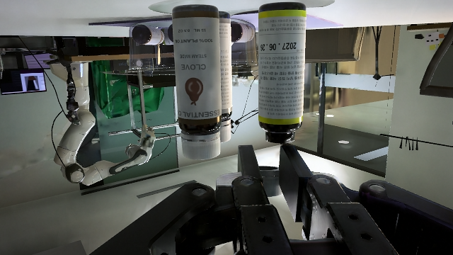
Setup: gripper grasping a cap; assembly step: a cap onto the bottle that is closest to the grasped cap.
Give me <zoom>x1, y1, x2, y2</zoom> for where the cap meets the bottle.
<zoom>210, 90, 320, 200</zoom>
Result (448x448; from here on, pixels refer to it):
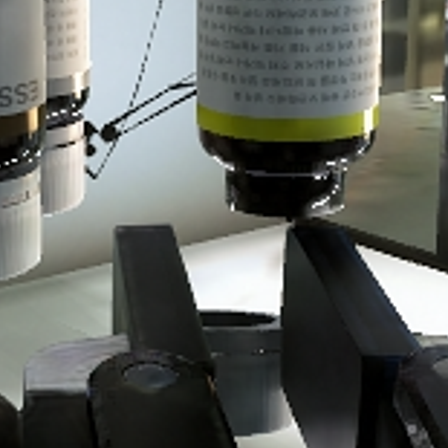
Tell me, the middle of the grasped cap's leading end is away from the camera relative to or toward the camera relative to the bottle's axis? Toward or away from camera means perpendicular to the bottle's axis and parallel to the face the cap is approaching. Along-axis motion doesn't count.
toward
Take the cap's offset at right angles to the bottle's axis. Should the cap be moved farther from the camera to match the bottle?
Yes
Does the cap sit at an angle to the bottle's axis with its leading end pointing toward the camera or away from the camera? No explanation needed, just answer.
away
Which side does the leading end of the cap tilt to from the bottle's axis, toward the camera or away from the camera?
away
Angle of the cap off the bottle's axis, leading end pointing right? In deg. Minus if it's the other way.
0
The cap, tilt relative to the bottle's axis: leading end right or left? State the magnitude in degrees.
0°
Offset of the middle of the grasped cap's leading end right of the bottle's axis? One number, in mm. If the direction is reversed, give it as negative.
-9.1
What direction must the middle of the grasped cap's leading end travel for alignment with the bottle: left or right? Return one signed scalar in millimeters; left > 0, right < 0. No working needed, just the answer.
-9.1
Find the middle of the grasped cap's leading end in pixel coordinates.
(215, 318)
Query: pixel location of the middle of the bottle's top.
(284, 201)
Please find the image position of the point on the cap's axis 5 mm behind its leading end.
(215, 355)
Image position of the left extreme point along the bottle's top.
(224, 200)
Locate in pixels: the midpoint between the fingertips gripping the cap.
(224, 298)
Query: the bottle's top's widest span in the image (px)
120 px
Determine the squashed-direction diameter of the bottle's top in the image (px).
33 px
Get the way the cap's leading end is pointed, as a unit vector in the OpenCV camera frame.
[0.00, -1.00, -0.01]
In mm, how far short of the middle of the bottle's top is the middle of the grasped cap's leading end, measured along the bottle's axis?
14.9 mm
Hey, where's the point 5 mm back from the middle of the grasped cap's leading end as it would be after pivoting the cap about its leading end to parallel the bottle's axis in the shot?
(215, 353)
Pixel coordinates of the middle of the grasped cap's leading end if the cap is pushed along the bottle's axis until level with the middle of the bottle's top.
(215, 211)
